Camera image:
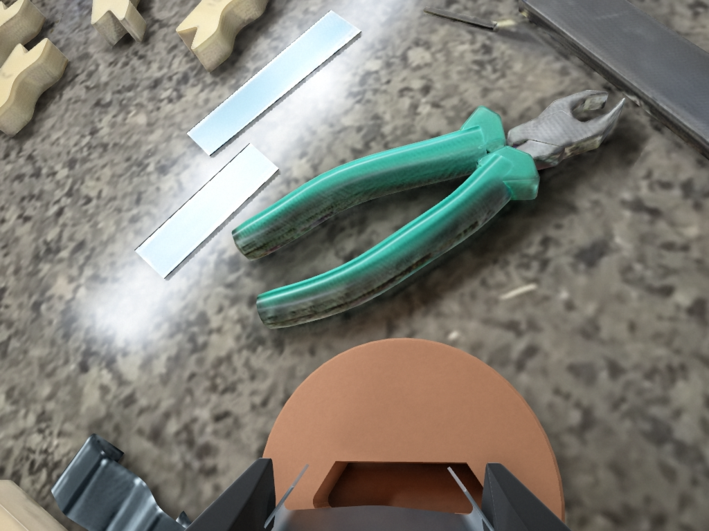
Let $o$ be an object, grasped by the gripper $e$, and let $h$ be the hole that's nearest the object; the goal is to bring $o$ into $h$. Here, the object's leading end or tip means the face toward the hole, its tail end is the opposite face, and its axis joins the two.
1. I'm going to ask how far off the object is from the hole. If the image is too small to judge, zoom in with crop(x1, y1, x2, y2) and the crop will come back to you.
crop(230, 121, 640, 531)
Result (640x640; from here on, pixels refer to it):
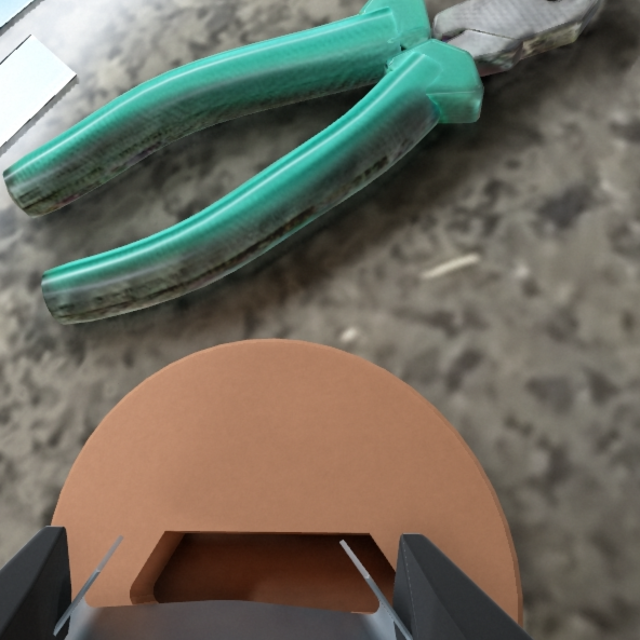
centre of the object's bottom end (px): x=230, y=576
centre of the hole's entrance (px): x=264, y=572
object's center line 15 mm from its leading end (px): x=231, y=603
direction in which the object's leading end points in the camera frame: [0.04, 0.20, 0.98]
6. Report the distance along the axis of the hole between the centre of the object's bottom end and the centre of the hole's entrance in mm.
Can't tell exactly from nearly end-on: roughly 10 to 26 mm. A look from the side would settle it.
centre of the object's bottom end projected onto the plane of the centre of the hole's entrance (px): x=248, y=574
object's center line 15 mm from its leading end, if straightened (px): x=208, y=578
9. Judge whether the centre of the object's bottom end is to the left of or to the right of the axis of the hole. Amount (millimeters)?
2.8 mm left
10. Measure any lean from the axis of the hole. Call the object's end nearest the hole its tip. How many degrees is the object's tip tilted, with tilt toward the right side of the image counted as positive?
-11°
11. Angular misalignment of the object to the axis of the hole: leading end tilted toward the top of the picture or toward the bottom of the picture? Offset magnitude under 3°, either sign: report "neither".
up
